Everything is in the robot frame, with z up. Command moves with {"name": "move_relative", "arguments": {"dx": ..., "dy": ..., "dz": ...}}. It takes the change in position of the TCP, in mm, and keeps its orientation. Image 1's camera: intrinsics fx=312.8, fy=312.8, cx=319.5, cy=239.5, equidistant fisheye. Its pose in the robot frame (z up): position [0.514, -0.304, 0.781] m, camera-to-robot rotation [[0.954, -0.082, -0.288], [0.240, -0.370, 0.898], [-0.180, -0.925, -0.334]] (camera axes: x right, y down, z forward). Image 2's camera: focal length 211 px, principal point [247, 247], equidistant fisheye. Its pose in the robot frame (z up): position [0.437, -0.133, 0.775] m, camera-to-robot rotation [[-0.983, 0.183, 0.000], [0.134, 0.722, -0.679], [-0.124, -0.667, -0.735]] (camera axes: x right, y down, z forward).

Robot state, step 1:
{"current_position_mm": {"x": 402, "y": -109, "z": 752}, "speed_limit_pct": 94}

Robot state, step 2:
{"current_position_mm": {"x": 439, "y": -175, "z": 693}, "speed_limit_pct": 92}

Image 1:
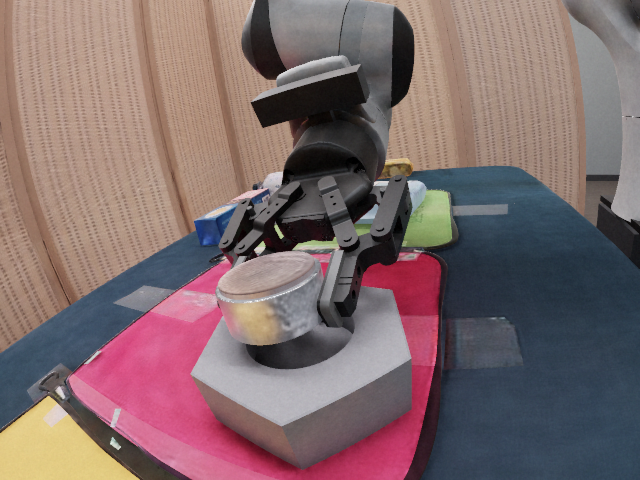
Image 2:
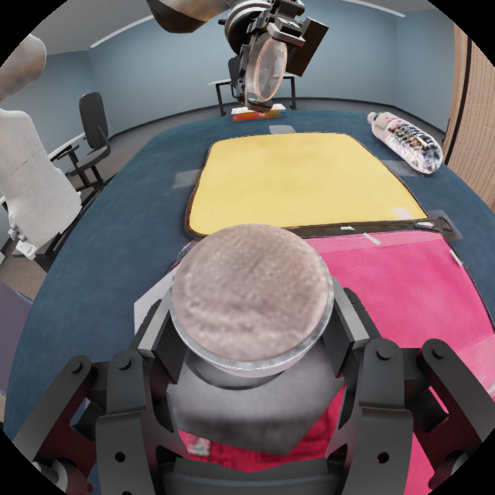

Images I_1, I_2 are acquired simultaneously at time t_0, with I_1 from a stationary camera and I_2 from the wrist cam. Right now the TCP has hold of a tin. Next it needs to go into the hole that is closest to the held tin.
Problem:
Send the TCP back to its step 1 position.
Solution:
{"name": "move_relative", "arguments": {"dx": -37, "dy": 66, "dz": 59}}
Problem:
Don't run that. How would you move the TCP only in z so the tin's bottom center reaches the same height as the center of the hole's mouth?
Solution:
{"name": "move_relative", "arguments": {"dx": 0, "dy": 0, "dz": -12}}
